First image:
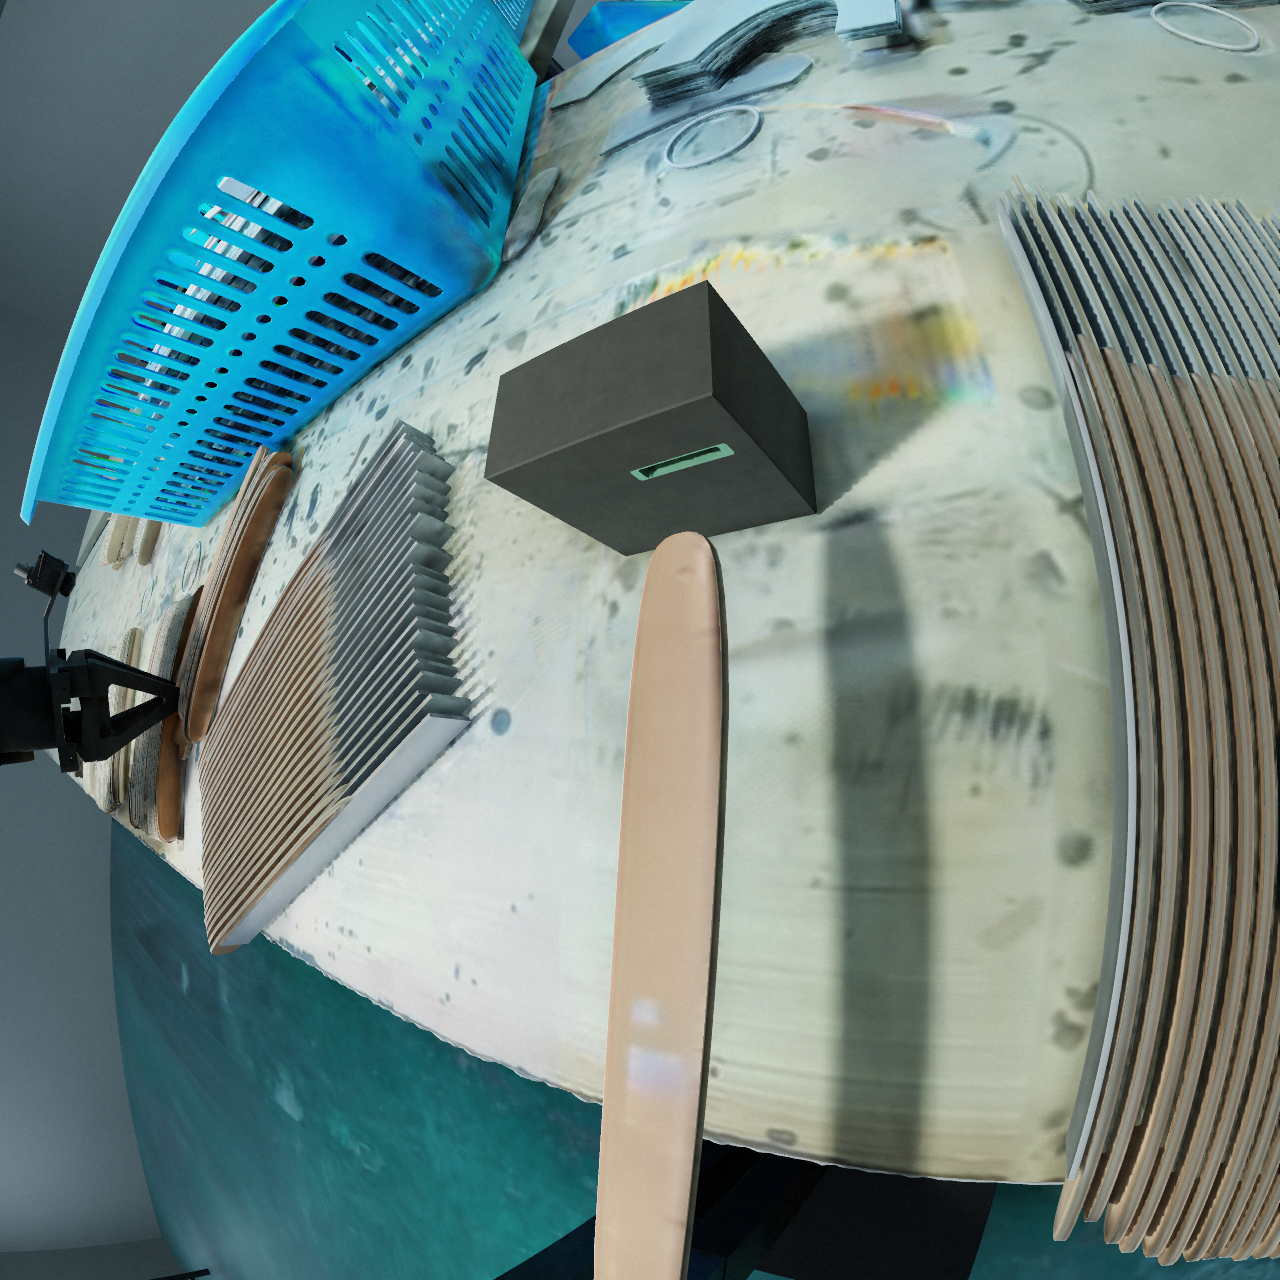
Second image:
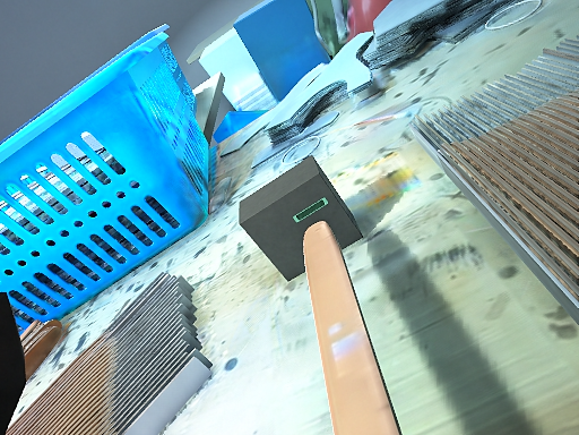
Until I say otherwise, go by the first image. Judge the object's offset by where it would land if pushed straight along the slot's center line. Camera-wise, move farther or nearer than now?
Nearer
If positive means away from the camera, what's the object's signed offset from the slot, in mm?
+2 mm
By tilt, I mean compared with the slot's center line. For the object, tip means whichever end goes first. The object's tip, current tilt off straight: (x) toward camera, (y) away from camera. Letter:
y
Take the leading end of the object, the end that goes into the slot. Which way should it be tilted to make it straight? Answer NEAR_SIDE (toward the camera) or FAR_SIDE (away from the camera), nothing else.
NEAR_SIDE
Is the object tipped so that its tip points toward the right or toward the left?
Its tip points toward the right.
